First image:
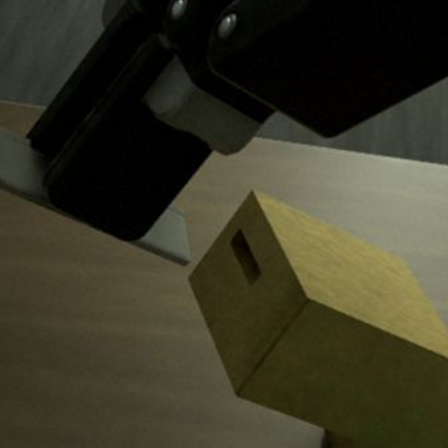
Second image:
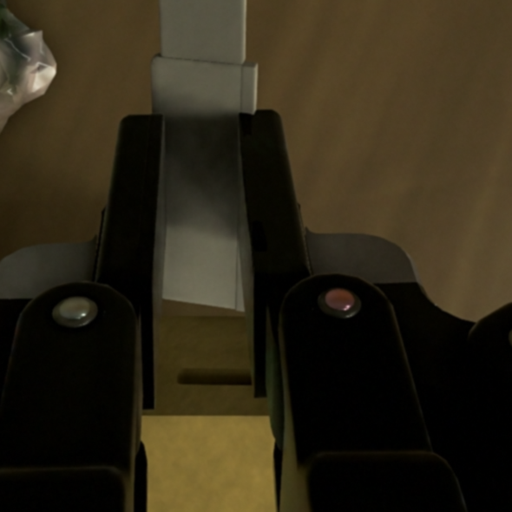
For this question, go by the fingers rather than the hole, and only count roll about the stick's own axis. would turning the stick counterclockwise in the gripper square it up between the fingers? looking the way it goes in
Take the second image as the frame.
yes
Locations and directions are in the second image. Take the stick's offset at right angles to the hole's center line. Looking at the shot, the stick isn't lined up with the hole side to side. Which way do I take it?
Right
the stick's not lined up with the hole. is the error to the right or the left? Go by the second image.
to the left
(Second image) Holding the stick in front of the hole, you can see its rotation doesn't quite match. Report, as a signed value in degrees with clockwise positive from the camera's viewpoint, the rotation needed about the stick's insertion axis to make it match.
-13 degrees
